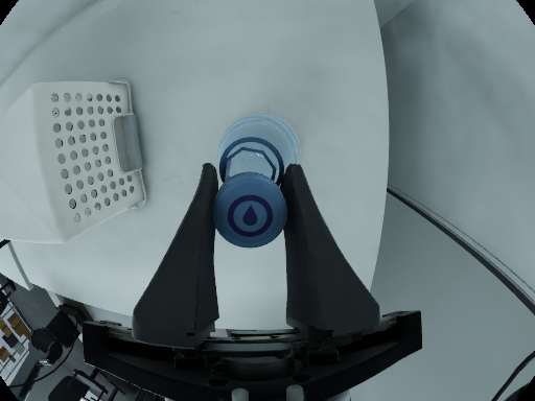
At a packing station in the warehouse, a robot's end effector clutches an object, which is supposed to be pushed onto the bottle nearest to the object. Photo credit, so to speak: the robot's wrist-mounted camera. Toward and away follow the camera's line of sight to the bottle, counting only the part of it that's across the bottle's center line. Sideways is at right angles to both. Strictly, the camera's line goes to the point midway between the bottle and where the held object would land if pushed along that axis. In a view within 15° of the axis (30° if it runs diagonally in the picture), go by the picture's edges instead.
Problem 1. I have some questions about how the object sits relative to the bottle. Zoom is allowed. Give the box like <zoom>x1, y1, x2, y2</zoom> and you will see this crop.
<zoom>150, 120, 330, 300</zoom>
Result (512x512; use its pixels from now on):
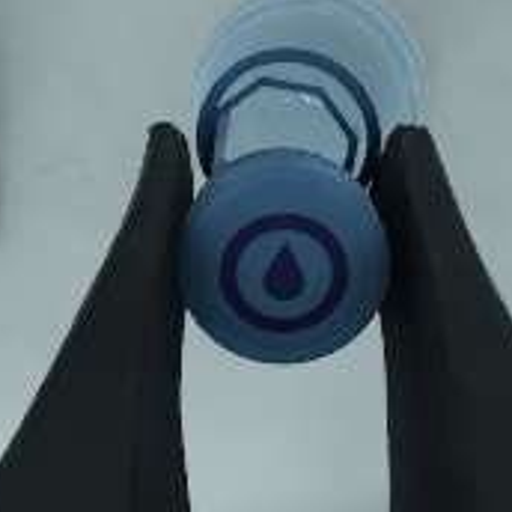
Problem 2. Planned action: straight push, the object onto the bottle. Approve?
Not yet. Tilt the object's rear end 6.8° left and 3.5° away from the camera, pivoting on its leading end. Move the object 6 mm left and 13 mm toward the camera. Then push it straight on.
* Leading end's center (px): [282, 243]
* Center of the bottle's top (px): [278, 155]
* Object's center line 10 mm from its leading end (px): [283, 266]
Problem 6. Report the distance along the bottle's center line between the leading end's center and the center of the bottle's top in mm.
Can't tell exactly when looking along the axis: about 0 to 5 mm. A look from the side would settle it.
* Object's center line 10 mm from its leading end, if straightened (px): [274, 267]
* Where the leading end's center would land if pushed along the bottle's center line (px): [284, 237]
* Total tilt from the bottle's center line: 7.7°
